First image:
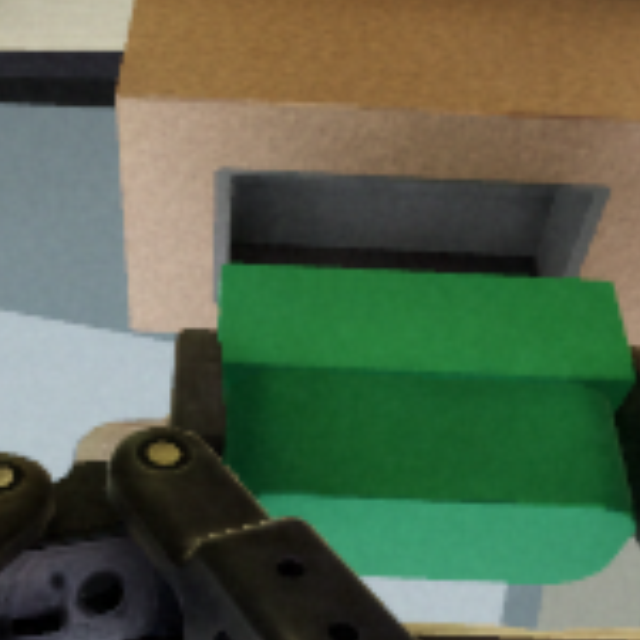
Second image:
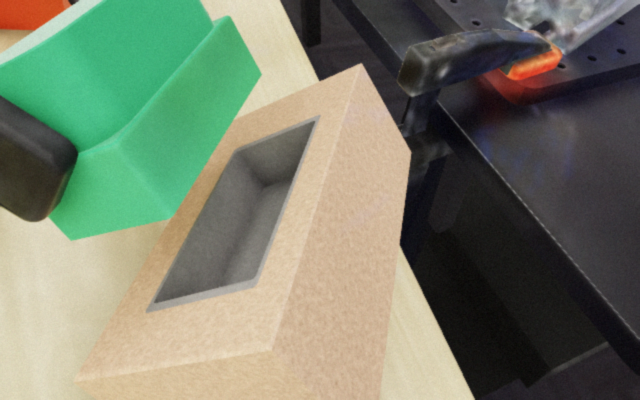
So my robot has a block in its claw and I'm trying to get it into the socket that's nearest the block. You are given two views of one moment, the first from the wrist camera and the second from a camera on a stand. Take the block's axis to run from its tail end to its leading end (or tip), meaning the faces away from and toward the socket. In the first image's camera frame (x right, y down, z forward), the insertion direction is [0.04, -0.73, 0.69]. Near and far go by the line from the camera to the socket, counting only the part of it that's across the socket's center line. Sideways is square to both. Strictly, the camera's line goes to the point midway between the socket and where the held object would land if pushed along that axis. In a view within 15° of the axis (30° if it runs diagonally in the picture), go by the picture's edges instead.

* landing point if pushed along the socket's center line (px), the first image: [392, 233]
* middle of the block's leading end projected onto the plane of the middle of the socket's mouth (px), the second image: [230, 209]

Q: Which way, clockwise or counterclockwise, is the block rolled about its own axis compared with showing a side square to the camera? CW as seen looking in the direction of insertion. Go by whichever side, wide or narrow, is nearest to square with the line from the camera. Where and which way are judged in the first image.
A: clockwise
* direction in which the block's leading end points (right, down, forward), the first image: [0.03, -0.79, 0.61]
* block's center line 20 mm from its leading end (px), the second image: [130, 81]

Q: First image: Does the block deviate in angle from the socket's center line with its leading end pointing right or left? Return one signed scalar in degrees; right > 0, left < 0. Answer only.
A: 1
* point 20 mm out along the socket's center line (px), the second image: [199, 148]

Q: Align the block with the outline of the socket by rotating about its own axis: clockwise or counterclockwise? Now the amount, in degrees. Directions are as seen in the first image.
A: 0 degrees

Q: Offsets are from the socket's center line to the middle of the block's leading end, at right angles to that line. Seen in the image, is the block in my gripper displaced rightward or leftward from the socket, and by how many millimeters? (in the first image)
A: Leftward, 0.9 mm

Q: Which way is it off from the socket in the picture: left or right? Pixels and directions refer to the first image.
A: Left
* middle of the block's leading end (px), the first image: [402, 328]
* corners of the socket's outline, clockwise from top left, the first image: [230, 174], [595, 191], [548, 315], [225, 300]
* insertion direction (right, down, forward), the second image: [0.50, 0.71, 0.50]
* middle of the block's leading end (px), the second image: [177, 147]
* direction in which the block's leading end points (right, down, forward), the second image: [0.41, 0.74, 0.53]
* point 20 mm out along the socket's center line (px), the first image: [407, 328]
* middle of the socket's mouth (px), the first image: [399, 249]

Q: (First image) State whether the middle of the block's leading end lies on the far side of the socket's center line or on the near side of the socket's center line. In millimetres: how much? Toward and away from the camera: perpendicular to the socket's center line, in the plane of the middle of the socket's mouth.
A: near side, 4.2 mm

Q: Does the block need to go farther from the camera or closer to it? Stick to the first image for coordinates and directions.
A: Farther from the camera, by 4.2 mm.
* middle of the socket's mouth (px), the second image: [243, 202]

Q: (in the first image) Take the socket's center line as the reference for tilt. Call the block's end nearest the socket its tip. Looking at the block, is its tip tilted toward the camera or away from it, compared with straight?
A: toward

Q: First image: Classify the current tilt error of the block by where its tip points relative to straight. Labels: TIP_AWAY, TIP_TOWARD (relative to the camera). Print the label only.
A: TIP_TOWARD
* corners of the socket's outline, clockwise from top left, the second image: [235, 152], [316, 119], [254, 278], [152, 304]

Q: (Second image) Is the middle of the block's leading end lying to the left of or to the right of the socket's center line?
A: left

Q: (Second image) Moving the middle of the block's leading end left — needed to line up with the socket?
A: no
